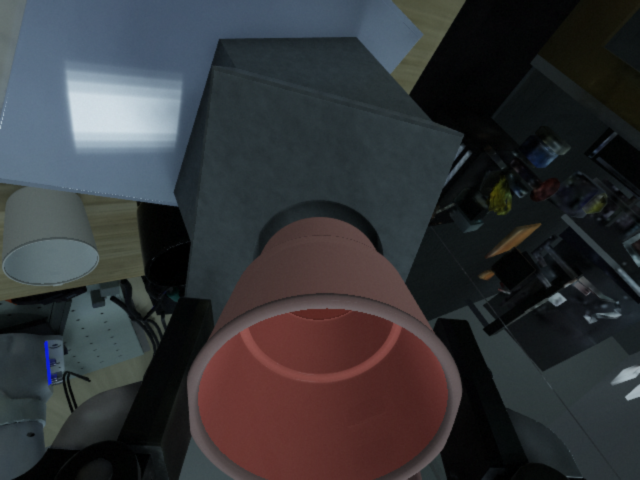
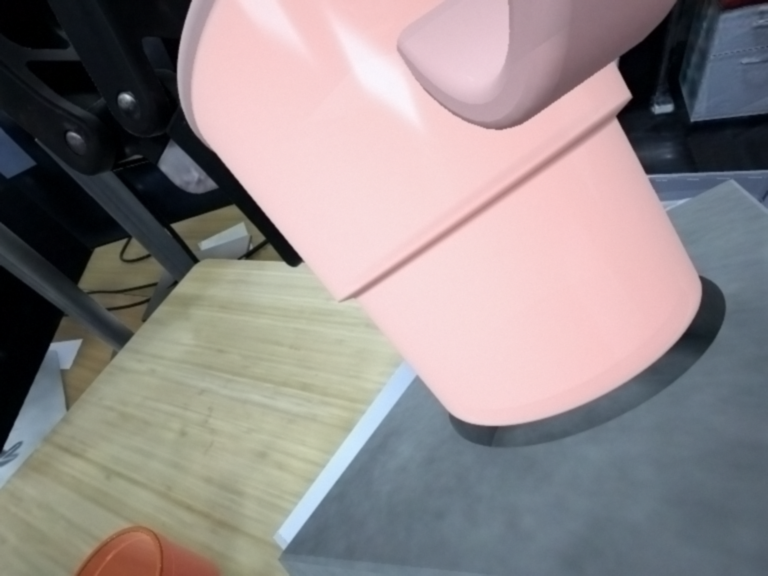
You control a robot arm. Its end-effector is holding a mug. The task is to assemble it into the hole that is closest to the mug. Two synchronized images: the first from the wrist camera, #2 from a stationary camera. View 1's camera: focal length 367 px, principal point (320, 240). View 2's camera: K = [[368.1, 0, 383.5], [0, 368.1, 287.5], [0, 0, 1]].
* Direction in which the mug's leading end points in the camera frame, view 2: [0.58, 0.82, 0.05]
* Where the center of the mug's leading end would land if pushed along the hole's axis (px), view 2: (562, 354)
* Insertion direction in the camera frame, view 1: [-0.01, -0.41, 0.91]
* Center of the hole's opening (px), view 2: (559, 348)
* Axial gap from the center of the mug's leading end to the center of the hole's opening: 3 mm
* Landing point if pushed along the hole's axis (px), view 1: (319, 268)
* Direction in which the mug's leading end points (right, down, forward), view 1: [-0.02, -0.41, 0.91]
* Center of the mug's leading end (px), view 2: (554, 341)
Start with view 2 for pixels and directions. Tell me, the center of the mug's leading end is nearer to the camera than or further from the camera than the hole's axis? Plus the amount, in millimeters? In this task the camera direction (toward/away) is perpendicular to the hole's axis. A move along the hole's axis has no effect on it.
Nearer, 3 mm
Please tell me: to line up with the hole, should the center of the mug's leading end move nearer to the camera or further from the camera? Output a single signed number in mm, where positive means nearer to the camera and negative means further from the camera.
-3
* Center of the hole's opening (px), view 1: (318, 262)
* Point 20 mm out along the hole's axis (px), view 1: (318, 289)
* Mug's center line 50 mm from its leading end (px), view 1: (322, 364)
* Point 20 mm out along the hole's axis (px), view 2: (500, 263)
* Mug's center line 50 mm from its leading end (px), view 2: (399, 115)
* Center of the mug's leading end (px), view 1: (319, 271)
